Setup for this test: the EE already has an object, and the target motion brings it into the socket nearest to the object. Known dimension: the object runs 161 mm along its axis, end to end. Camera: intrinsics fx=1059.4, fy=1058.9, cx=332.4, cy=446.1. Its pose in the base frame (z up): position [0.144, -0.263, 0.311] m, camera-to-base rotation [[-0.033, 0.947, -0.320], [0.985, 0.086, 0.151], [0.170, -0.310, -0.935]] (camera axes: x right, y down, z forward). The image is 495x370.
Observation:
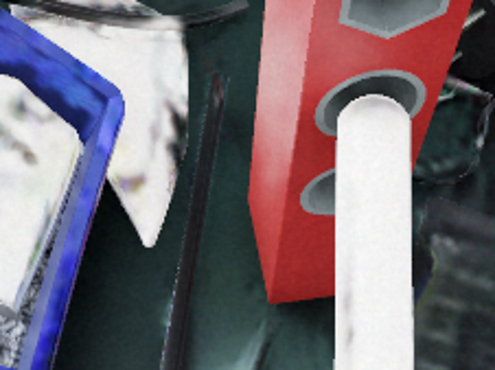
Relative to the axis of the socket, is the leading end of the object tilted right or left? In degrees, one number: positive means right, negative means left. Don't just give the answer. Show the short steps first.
Leading end at (372, 112)
50 mm back along its center line: (375, 304)
If it were straight, that would be at (420, 306)
The difference has a component of 43.4 px left
At about 4.6 px/mm, that's 43.4 / 4.6 = 9.4 mm
Its back end leans asin(9.4 / 50) = 11° that way, so its leading end points right
Answer: 11
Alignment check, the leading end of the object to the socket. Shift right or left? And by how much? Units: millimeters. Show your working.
Leading end at (372, 112), socket at (369, 106)
Gap along the axis ≈ 2.7 mm
Pushed straight in, it lands at (370, 102)
Its miss has a component of 1.5 px right
Scale that way ≈ 4.3 px/mm
Offset = 1.5 / 4.3 = 0.3 mm
Answer: left, 0.3 mm
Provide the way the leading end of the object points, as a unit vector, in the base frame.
[-1.00, -0.03, -0.03]
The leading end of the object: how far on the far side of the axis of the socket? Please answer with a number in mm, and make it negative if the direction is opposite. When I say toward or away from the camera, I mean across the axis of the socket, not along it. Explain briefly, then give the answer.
Leading end at (372, 112), socket at (369, 106)
Gap along the axis ≈ 2.7 mm
Pushed straight in, it lands at (370, 102)
Its miss has a component of 3.6 px closer to the camera
Scale that way ≈ 2.43 px/mm
Offset = 3.6 / 2.43 = 1.5 mm
Answer: -1.5
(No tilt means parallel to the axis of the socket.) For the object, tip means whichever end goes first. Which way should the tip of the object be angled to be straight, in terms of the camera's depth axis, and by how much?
Toward the camera, 6°
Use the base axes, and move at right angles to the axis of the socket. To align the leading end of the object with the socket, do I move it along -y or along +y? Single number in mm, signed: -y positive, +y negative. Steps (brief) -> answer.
Move right ≈ -0.4 mm, along [-0.22, 0.91, 0.34]
Move farther from the camera ≈ 1.5 mm, along [-0.08, 0.33, -0.94]
y: -0.4 × 0.91 + 1.5 × 0.33 = 0.1 mm
Answer: -0.1
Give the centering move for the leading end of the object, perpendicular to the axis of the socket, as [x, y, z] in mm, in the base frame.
[0.0, 0.2, -1.5]
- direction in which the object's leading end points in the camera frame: [0.00, -0.94, 0.34]
